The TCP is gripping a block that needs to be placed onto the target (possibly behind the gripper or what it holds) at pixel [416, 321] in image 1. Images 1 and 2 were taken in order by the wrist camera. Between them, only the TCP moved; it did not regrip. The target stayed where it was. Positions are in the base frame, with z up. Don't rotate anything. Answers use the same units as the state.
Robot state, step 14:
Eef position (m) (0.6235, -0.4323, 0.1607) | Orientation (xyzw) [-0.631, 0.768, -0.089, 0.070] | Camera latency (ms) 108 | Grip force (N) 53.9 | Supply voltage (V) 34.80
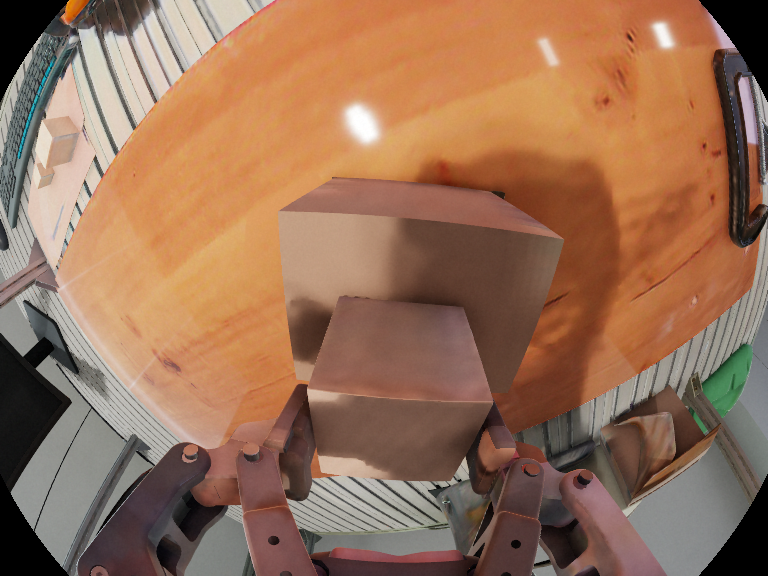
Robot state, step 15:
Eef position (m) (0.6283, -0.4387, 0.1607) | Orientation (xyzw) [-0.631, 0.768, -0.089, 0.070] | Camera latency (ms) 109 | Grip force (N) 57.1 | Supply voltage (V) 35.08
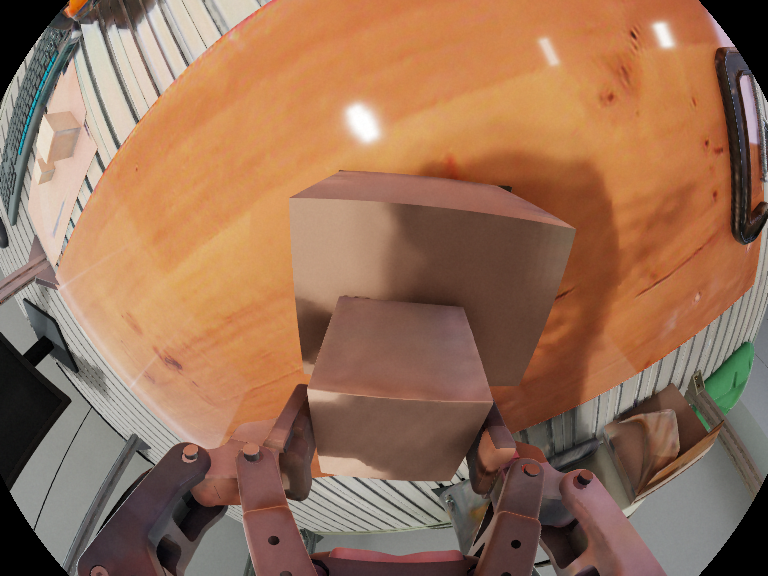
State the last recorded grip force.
57.1 N
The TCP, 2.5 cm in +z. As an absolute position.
(0.6283, -0.4387, 0.1857)
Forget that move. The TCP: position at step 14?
(0.6235, -0.4323, 0.1607)
